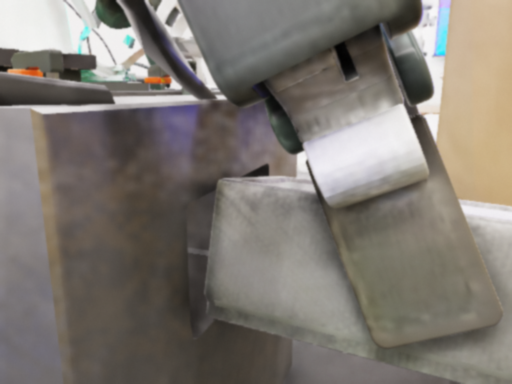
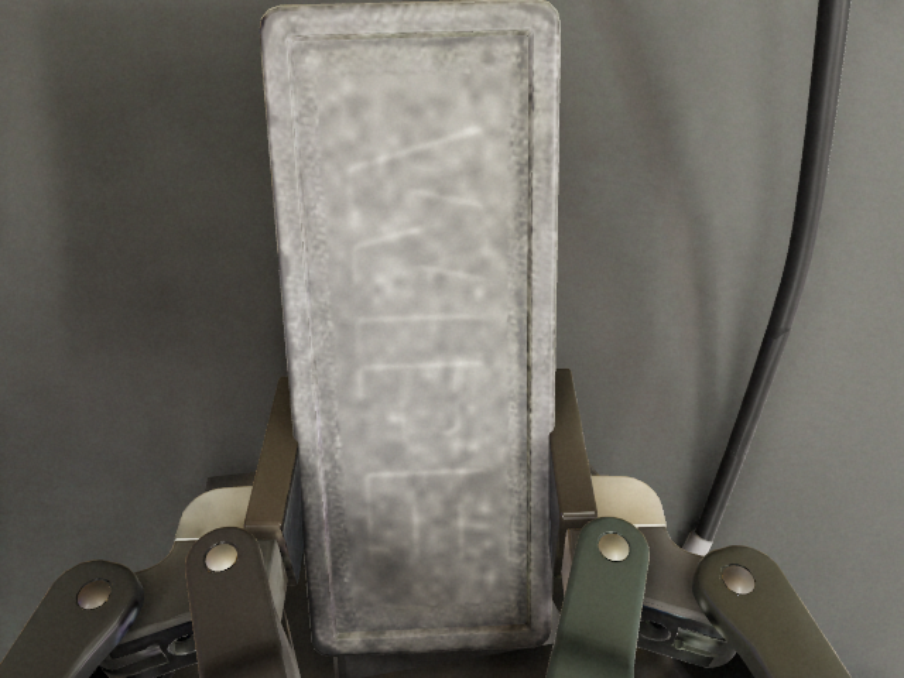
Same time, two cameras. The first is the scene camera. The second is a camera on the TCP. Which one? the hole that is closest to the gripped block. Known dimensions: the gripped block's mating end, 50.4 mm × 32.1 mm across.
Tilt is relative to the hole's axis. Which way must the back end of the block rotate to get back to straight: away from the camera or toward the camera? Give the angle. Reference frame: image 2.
Toward the camera, 3°
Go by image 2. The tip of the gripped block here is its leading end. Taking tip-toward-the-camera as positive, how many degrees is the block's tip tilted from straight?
3 degrees
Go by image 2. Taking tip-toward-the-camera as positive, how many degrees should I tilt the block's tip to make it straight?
-3 degrees
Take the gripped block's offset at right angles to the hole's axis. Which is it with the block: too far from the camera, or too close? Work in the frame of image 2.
Too close to the camera, 1.6 mm.
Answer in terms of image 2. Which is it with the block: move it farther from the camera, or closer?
Move it farther from the camera, 1.6 mm.
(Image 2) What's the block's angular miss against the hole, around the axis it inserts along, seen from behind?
11 degrees clockwise
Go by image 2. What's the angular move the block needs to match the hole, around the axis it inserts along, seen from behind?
11 degrees counterclockwise
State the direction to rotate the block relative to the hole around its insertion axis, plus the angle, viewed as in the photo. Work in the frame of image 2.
counterclockwise, 11°
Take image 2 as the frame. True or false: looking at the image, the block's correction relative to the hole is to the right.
True
